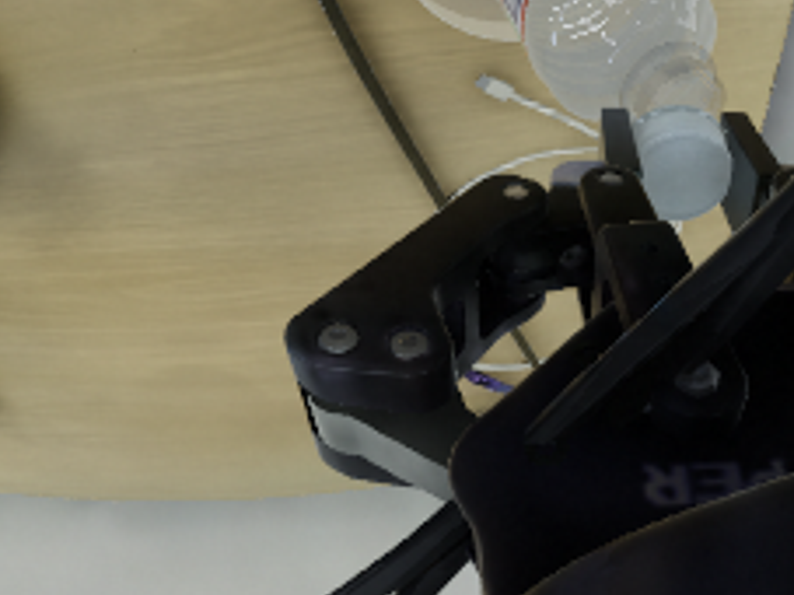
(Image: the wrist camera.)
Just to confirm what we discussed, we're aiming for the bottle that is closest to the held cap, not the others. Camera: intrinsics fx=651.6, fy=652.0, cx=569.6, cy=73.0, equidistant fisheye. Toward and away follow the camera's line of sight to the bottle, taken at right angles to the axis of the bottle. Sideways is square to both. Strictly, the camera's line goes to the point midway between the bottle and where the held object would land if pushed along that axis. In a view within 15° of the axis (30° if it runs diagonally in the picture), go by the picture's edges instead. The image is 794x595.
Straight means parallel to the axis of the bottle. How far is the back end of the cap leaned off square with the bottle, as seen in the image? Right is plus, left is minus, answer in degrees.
-10°
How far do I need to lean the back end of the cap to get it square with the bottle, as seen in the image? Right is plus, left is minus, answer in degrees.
10°
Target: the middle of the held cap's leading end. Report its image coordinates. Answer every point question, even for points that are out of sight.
(673, 154)
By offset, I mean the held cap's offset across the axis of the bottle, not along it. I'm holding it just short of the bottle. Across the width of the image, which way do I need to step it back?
To the right.
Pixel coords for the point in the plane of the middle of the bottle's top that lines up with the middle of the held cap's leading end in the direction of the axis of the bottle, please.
(652, 124)
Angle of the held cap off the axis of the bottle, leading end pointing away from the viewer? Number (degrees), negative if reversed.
16
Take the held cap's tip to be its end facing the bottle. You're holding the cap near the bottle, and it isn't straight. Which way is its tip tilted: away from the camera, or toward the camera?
away
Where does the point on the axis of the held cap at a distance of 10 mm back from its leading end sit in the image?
(679, 175)
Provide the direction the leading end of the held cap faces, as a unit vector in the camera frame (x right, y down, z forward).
[-0.01, -0.41, 0.91]
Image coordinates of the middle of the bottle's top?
(687, 110)
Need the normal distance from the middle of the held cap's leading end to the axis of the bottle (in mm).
10.8
